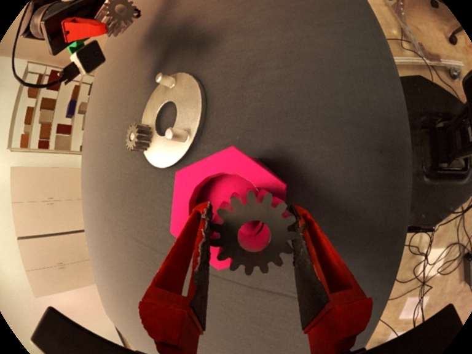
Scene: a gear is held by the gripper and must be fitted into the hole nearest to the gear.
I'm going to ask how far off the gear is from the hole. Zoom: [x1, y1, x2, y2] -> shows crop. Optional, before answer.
[140, 120, 360, 340]
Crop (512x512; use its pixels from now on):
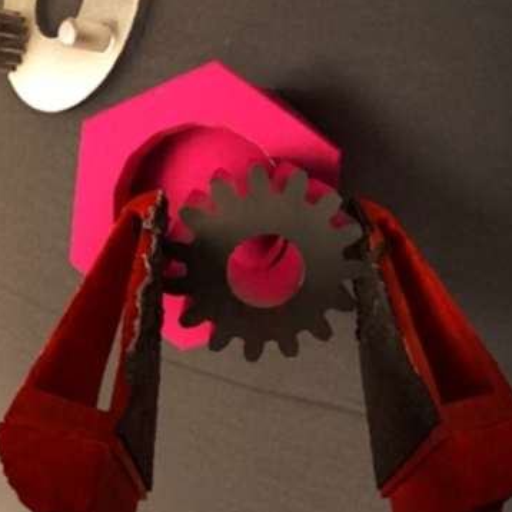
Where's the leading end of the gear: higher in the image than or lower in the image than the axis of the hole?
lower
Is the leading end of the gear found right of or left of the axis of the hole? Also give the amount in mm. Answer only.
right, 15.6 mm
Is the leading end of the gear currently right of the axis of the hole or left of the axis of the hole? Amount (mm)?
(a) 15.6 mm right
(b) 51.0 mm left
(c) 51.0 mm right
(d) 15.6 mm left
a
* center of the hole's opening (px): (198, 212)
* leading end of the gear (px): (258, 240)
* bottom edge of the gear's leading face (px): (257, 317)
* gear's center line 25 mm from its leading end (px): (265, 270)
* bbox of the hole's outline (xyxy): [113, 122, 289, 297]
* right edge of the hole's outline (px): (289, 212)
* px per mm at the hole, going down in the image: 3.8
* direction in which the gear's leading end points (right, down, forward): [0.02, 0.01, 1.00]
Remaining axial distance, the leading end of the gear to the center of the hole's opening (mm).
Hard to tell when looking along the axis: probably 0 to 12 mm. A side view would settle it.
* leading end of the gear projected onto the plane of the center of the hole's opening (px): (258, 239)
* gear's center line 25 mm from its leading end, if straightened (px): (258, 265)
